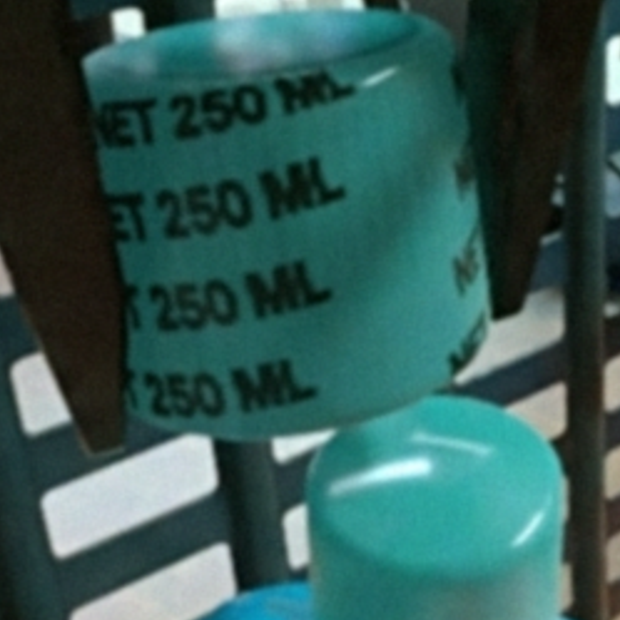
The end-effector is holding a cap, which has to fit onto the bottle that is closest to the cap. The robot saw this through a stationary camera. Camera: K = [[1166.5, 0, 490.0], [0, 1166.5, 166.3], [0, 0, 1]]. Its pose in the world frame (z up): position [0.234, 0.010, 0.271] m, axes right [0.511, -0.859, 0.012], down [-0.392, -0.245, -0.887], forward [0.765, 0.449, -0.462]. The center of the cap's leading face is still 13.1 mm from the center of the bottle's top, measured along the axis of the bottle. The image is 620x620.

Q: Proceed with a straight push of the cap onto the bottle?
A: Not yet. Swing the cap's top 3.7 deg right and 10.2 deg to the near side, pivoting on its lower end. Shift the cap 11.2 mm right and 2.1 mm to the near side. Then guide it straight on.
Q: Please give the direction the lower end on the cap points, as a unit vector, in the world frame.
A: [-0.10, -0.16, -0.98]
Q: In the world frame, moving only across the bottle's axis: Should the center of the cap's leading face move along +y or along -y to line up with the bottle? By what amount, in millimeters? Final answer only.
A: -y, 10.2 mm
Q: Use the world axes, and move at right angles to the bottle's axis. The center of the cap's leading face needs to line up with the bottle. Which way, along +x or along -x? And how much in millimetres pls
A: +x, 5.2 mm
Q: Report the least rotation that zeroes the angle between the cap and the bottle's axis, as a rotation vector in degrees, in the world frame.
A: [9, -6, 0]
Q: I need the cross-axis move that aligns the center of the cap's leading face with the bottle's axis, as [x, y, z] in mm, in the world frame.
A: [5.2, -10.2, 0.0]
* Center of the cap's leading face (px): (305, 351)
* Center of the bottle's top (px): (434, 471)
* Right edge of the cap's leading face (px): (489, 329)
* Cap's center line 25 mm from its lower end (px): (267, 78)
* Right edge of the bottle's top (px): (561, 461)
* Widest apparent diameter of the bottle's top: 259 px
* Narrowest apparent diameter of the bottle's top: 179 px
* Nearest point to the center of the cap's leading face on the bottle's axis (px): (432, 357)
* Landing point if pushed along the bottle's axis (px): (313, 464)
